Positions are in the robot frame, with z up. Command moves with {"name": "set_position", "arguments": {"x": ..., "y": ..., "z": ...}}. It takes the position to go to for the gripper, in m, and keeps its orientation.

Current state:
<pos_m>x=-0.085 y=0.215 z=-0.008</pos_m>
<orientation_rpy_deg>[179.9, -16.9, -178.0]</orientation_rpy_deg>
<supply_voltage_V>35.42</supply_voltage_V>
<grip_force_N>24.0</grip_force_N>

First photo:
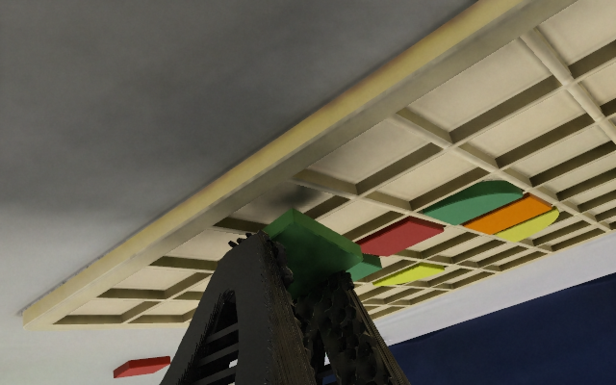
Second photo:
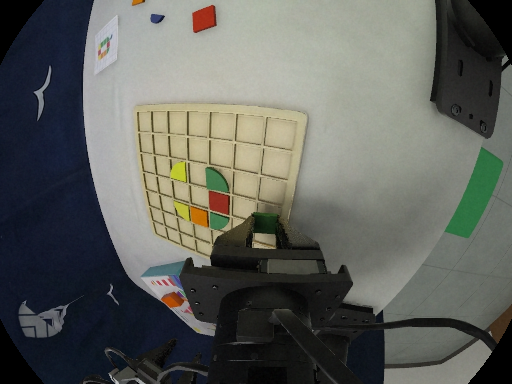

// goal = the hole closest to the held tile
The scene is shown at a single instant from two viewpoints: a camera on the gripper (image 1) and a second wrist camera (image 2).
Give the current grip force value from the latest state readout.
24.0 N
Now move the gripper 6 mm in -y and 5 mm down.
{"name": "set_position", "arguments": {"x": -0.085, "y": 0.209, "z": -0.013}}
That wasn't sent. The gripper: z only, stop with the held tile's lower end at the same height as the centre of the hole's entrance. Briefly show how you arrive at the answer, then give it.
Now at x=-0.085 y=0.215 z=-0.008
Move by x=0.000 y=0.000 z=-0.012
x: -0.085 + 0.000 = -0.085
y: 0.215 + 0.000 = 0.215
z: -0.008 - 0.012 = -0.020
Answer: {"name": "set_position", "arguments": {"x": -0.085, "y": 0.215, "z": -0.020}}
